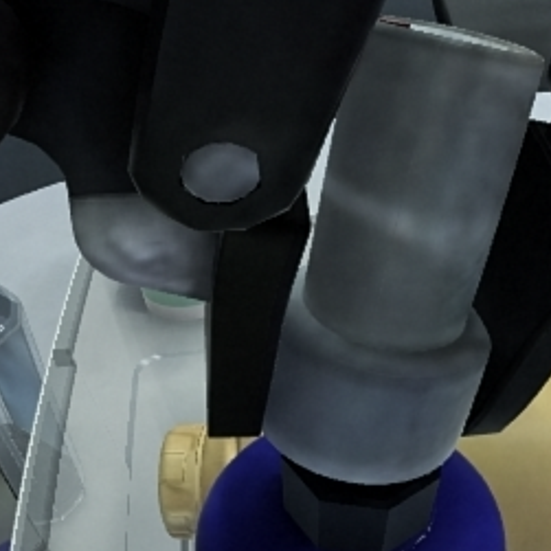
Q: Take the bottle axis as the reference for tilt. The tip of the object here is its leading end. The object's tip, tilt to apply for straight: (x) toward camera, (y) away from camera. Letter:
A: y
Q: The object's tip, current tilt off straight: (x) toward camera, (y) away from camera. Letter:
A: x
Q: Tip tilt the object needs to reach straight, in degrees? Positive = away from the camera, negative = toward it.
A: +6°
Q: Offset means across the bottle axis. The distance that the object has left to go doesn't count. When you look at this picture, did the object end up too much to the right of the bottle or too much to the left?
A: left
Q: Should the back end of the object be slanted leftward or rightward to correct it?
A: It should be slanted leftward.
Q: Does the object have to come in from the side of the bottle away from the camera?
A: Yes
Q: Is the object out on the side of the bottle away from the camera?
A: Yes
